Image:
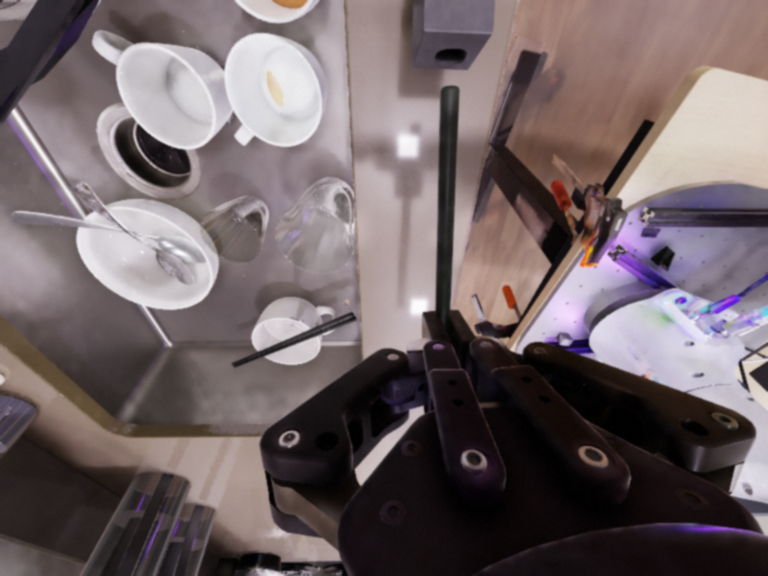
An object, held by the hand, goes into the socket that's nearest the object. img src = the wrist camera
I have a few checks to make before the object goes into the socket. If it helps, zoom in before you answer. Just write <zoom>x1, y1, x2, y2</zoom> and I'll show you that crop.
<zoom>320, 0, 510, 190</zoom>
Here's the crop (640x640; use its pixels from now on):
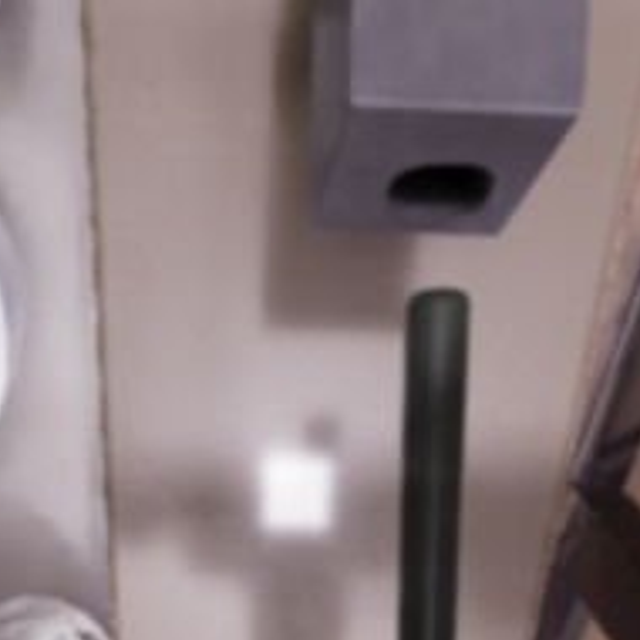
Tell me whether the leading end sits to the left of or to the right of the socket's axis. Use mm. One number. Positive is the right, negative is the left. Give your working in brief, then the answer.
Leading end at (437, 293), socket at (438, 192)
Gap along the axis ≈ 14.6 mm
Pushed straight in, it lands at (442, 156)
Its miss has a component of 2.2 px to the right
Scale that way ≈ 8.46 px/mm
Offset = 2.2 / 8.46 = 0.3 mm
=> 0.3
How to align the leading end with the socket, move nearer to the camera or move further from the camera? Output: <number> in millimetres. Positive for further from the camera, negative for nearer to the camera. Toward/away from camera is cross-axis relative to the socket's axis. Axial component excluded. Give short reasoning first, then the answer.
Leading end at (437, 293), socket at (438, 192)
Gap along the axis ≈ 14.6 mm
Pushed straight in, it lands at (442, 156)
Its miss has a component of 36.5 px nearer to the camera
Scale that way ≈ 4.37 px/mm
Offset = 36.5 / 4.37 = 8.4 mm
=> 8.4
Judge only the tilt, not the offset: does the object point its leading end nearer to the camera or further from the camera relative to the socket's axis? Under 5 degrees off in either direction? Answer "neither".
Nearer
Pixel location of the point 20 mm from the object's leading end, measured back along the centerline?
(431, 476)
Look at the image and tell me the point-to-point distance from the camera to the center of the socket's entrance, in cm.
16.6 cm
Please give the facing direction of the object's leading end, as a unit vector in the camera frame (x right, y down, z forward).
[-0.03, -0.95, -0.31]
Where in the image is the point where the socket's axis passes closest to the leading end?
(433, 321)
